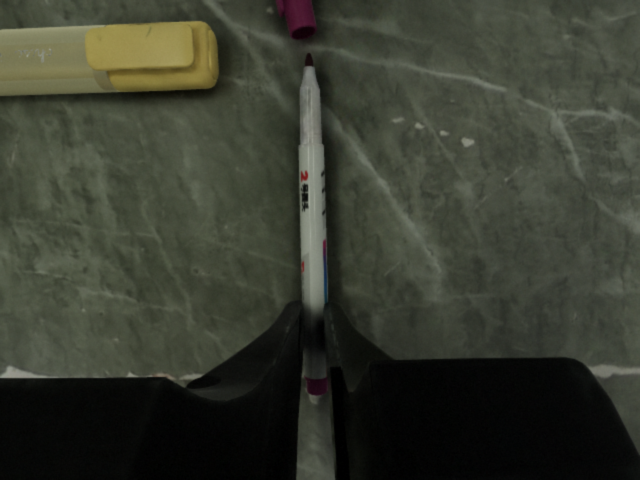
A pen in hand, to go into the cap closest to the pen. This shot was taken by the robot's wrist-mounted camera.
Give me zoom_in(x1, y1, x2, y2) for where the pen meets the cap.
zoom_in(250, 20, 380, 150)
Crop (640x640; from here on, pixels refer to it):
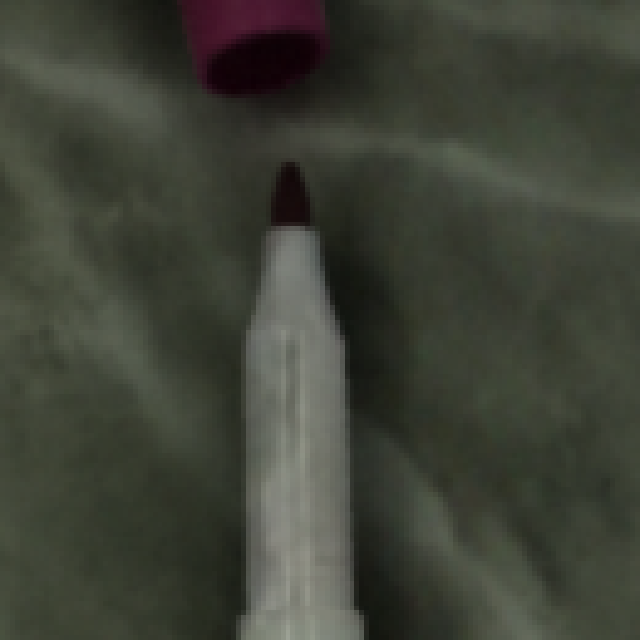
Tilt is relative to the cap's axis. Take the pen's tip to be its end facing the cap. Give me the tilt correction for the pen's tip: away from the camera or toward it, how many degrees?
Toward the camera, 3°
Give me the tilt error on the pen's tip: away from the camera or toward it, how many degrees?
Away from the camera, 3°
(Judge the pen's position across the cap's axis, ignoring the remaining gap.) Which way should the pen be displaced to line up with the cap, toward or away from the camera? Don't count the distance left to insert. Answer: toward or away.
away
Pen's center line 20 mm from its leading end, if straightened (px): (346, 421)
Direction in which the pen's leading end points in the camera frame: [-0.02, -1.00, -0.08]
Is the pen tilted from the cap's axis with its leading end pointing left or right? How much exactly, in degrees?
11 deg right
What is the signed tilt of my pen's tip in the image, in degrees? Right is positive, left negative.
11°
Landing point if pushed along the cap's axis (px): (264, 52)
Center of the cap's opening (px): (263, 64)
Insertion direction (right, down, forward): [-0.22, -0.97, -0.11]
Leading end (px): (289, 163)
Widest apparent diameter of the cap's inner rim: 118 px
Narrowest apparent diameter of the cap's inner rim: 54 px
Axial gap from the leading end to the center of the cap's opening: 8 mm
